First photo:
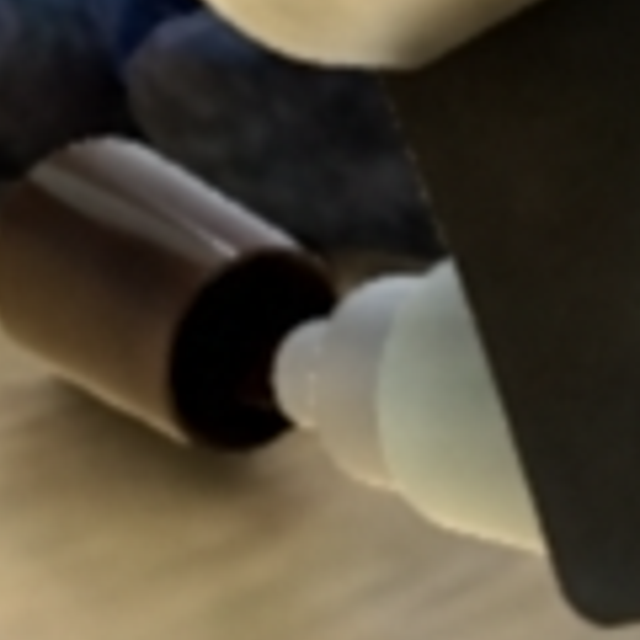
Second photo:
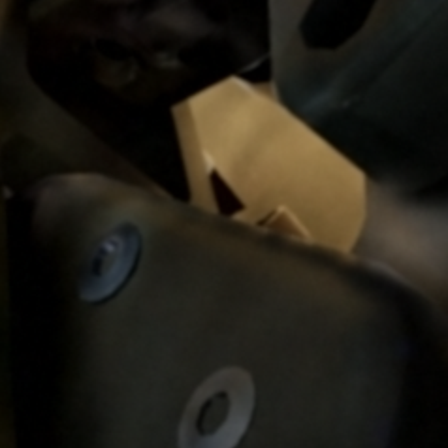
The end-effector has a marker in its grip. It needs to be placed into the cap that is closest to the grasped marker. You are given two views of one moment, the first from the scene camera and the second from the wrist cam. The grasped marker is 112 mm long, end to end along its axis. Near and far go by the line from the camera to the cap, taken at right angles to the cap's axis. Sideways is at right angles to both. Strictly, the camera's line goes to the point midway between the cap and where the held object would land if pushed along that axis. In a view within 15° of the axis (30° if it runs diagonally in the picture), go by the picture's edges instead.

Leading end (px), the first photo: [247, 375]
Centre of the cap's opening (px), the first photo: [257, 353]
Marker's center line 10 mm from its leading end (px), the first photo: [347, 386]
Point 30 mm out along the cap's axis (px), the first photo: [576, 535]
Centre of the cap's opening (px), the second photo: [231, 245]
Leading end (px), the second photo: [236, 220]
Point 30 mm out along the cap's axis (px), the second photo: [77, 28]
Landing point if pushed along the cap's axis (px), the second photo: [246, 234]
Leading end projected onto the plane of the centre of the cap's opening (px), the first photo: [232, 365]
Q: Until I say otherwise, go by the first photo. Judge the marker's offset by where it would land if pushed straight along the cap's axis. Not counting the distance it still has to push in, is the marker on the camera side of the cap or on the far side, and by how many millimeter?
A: On the camera side, 1.4 mm.
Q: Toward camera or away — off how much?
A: 1.4 mm toward the camera.
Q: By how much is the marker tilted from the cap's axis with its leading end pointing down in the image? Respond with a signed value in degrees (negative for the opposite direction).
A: +15
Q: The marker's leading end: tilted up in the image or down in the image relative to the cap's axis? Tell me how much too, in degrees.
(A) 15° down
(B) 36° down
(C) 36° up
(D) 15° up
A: A
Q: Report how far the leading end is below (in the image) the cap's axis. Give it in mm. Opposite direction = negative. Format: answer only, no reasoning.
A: +1.6
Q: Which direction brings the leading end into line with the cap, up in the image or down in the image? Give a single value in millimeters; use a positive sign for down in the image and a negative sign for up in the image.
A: -1.6
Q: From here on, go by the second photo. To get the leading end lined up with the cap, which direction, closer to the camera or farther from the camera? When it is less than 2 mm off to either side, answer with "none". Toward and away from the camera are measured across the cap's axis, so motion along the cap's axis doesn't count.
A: none
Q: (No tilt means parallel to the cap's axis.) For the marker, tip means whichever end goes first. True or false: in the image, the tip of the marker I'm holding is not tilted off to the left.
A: True
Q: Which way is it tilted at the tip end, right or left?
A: right
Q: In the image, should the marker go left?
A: Yes
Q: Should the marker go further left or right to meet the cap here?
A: left
